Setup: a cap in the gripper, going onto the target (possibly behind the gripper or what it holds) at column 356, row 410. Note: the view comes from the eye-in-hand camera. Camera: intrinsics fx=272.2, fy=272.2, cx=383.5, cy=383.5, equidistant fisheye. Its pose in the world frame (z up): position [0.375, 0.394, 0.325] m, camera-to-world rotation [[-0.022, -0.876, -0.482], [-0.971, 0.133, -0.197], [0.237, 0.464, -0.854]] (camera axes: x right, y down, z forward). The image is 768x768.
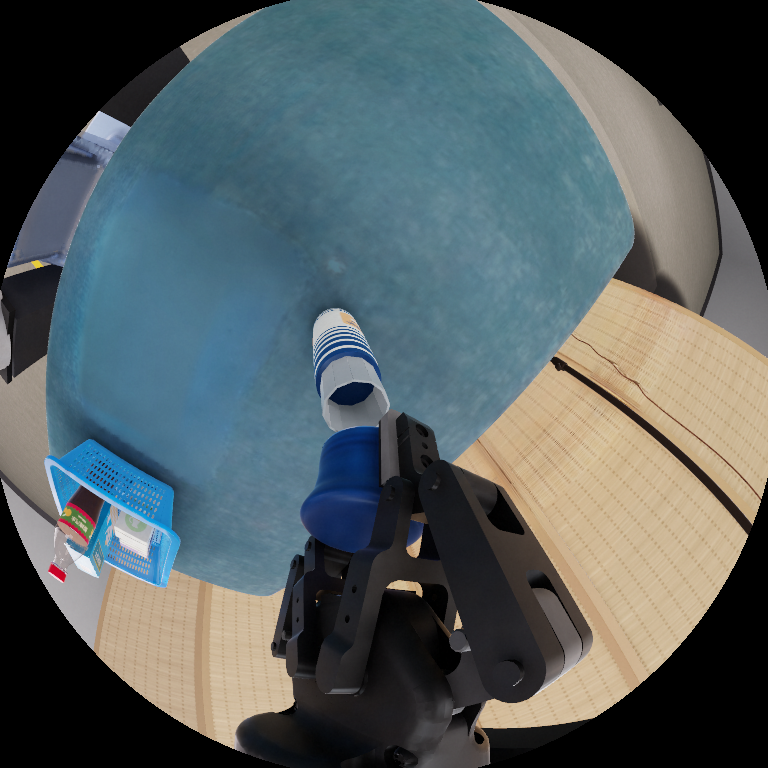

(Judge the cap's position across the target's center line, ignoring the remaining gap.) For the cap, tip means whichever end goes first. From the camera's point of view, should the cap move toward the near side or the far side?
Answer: Toward the near side.
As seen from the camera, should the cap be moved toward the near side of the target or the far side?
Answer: near
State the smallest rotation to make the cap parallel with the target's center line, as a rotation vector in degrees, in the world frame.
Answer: [16, 2, 0]
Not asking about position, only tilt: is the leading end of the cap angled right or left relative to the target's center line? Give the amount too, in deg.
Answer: 16° right
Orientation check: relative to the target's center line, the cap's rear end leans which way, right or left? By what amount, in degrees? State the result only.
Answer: 16° left
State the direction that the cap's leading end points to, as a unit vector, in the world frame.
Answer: [0.04, -0.28, -0.96]
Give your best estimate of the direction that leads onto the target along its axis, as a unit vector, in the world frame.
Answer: [0.00, 0.00, -1.00]
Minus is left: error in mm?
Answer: -1 mm
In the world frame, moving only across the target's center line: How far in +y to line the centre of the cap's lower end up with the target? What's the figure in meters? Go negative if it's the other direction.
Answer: -0.001
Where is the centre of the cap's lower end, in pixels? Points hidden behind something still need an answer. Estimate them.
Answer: (369, 462)
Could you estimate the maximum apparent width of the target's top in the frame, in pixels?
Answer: 67
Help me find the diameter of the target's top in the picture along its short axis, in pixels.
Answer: 56
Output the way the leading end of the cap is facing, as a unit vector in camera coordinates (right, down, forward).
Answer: [0.04, -0.52, 0.86]
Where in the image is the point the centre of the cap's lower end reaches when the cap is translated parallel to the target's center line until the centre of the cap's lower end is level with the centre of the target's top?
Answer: (355, 415)
